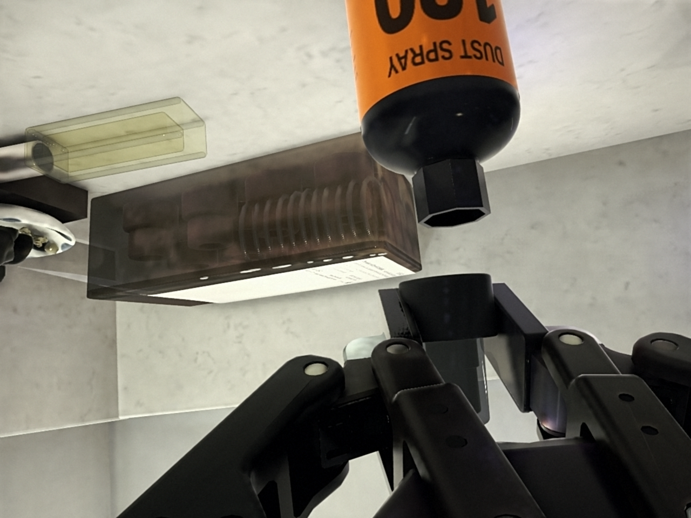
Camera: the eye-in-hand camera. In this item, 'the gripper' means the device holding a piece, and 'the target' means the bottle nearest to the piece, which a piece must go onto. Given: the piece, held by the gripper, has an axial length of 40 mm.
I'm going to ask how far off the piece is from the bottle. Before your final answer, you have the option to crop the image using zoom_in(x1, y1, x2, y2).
zoom_in(280, 150, 590, 460)
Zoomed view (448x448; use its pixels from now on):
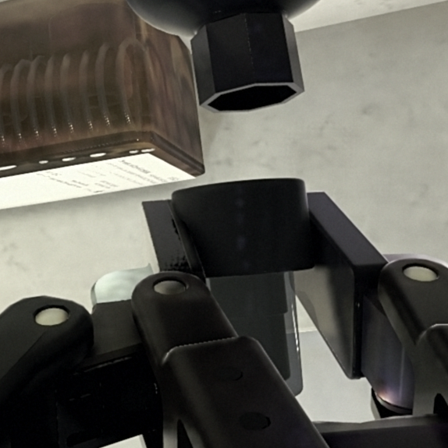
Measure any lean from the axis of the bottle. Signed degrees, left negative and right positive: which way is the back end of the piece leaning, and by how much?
-2°
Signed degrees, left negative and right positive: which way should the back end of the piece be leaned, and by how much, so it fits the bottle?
+2°
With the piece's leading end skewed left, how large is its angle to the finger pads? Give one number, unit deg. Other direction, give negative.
1
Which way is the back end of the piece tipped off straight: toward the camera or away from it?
The back end is tipped away from the camera.
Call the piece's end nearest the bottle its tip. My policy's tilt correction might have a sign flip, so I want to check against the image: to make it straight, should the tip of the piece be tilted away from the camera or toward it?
The tip should be tilted away from the camera.
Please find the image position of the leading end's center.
(236,185)
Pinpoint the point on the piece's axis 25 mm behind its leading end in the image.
(250,314)
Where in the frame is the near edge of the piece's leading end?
(234,180)
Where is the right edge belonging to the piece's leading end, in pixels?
(304,179)
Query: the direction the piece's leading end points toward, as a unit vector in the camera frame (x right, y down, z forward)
[-0.08, -0.99, 0.13]
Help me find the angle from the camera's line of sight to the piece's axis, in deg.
85 degrees
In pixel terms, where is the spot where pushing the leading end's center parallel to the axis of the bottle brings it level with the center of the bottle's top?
(224,102)
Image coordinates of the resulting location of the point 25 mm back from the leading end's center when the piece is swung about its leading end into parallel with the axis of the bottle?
(256,314)
